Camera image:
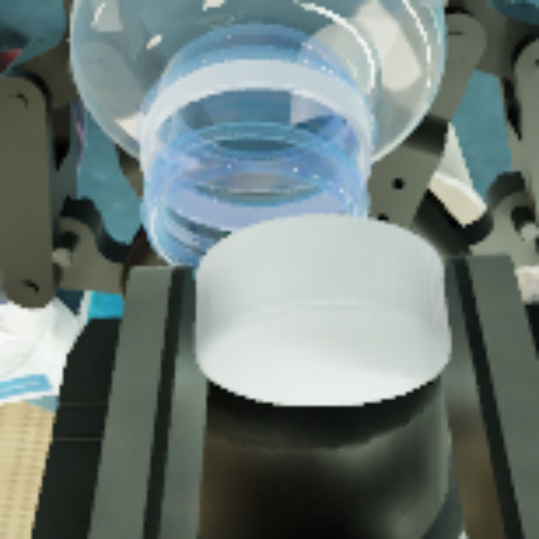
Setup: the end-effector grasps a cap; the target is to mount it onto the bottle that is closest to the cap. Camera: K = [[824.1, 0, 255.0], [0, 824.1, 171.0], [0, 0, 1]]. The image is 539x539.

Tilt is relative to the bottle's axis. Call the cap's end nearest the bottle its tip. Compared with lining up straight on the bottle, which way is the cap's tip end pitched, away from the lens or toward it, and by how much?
Toward the lens, 5°
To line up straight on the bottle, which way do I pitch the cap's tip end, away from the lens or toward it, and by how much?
Away from the lens, 5°
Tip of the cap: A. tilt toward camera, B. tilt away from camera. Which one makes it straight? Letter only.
B
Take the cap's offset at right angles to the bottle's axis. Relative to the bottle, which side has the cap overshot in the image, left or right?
Right
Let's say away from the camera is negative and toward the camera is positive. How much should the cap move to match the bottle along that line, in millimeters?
+6.1 mm
